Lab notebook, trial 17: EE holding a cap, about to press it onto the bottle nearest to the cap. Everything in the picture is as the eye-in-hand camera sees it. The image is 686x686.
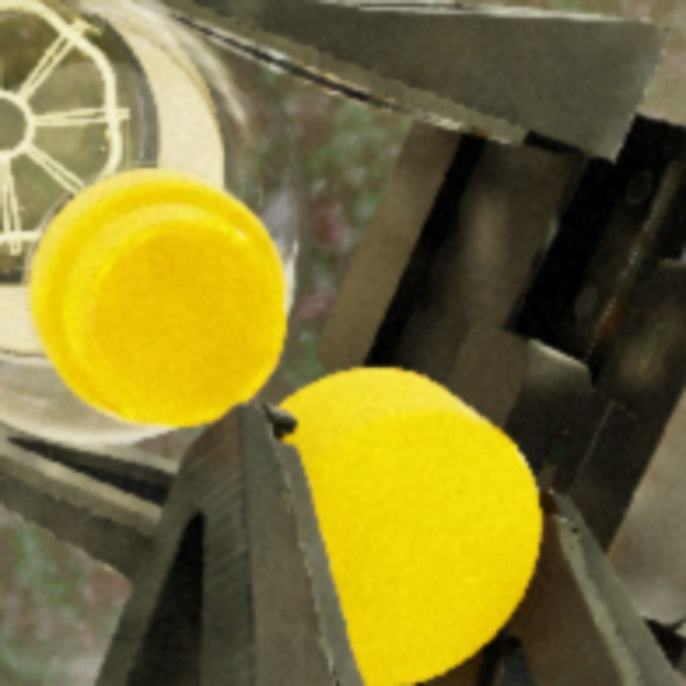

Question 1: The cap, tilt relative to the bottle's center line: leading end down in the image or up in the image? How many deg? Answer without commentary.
4.0° up
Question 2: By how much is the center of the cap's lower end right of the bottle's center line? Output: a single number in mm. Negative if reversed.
10.8
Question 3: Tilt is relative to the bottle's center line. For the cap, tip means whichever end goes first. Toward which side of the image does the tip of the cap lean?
Left
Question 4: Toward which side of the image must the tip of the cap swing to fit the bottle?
Right
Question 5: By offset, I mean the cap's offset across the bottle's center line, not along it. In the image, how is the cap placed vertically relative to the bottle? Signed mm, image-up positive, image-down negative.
-12.2 mm
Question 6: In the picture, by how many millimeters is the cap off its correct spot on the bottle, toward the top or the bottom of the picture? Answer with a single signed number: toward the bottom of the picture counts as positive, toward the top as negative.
+12.2 mm
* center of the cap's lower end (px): (357, 504)
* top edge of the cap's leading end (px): (363, 367)
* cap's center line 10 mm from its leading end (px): (398, 545)
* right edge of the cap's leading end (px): (485, 487)
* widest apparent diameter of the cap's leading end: 289 px
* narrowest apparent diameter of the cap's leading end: 242 px
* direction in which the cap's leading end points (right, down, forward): [-0.35, -0.34, 0.88]
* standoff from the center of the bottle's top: 31.5 mm
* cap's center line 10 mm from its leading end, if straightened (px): (390, 539)
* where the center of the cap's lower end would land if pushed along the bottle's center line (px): (274, 419)
